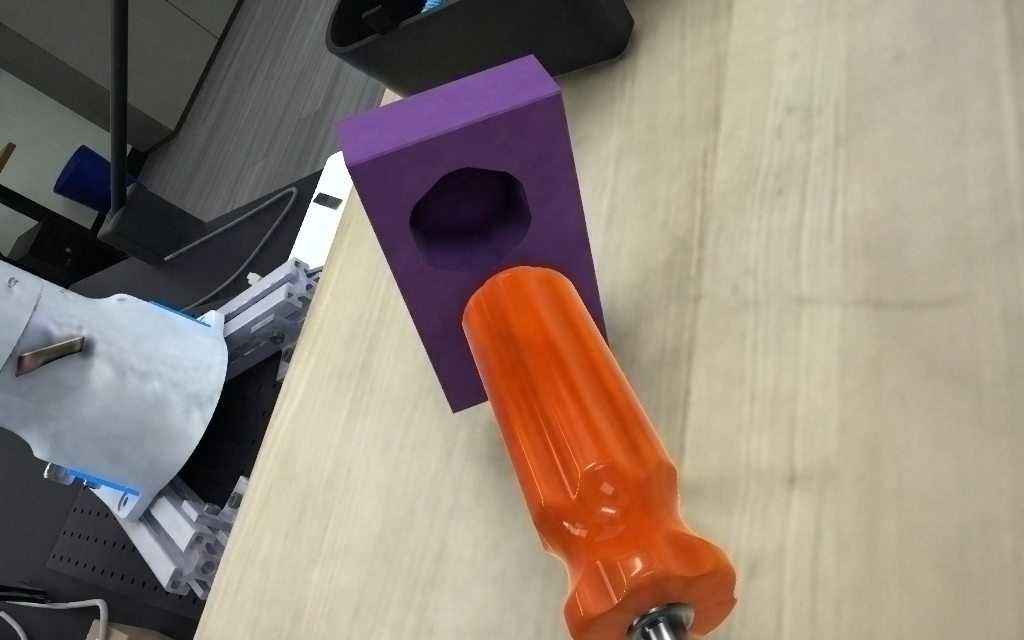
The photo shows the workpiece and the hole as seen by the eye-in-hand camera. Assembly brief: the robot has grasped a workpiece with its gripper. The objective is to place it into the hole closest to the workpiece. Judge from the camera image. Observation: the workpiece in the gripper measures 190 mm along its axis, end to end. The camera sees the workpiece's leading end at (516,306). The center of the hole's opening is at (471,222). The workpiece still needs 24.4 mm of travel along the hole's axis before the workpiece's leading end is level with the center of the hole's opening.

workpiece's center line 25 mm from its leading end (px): (547,374)
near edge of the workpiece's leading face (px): (499,268)
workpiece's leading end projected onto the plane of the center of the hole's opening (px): (490,250)
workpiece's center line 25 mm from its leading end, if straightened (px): (547,375)
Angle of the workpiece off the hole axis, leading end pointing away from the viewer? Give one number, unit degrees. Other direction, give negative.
1
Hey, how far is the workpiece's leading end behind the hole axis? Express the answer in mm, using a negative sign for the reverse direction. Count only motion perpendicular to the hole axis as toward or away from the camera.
10.8
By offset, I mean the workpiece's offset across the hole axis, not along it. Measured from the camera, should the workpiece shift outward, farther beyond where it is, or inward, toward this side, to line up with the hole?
Inward
